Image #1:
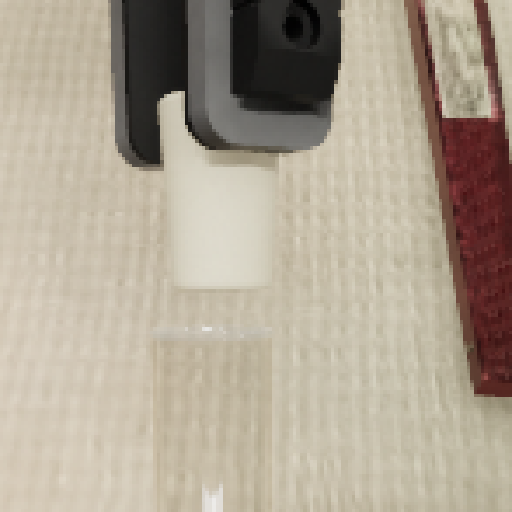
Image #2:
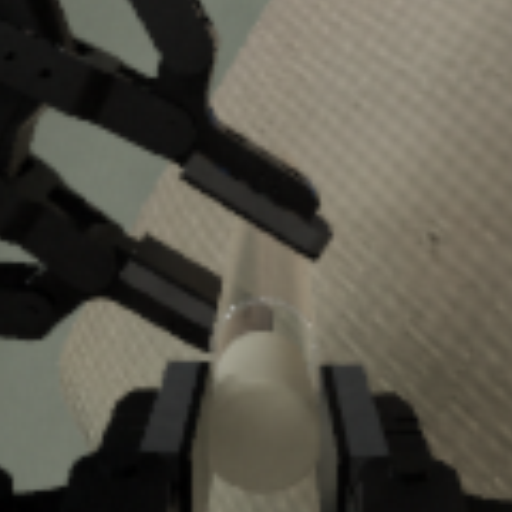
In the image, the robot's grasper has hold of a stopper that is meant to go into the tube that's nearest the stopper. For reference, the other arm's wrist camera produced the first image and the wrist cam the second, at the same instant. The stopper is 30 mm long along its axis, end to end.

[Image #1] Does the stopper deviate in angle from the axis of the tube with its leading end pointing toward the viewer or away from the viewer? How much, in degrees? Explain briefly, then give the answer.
If it were straight, the stopper would be seen about 89° from end-on
It's seen about 89° from end-on
Its rear end leans 89 - 89 = 0°
So: 0°

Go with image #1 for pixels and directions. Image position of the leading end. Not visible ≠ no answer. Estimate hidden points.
(222, 290)

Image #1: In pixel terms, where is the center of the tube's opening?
(211, 329)

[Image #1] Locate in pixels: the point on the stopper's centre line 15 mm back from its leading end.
(220, 196)

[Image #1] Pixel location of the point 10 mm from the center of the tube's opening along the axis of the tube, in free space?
(210, 267)

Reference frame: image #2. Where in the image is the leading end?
(262, 372)

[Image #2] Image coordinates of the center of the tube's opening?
(264, 350)

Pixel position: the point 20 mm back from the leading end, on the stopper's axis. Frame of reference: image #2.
(262, 415)

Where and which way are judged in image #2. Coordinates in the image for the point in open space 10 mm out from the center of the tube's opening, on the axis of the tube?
(263, 368)

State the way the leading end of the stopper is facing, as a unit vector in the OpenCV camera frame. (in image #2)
[-0.07, -0.15, 0.99]

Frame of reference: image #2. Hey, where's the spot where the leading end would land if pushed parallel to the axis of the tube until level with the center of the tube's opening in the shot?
(263, 360)

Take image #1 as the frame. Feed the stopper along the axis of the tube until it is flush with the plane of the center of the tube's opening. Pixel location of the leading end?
(222, 328)
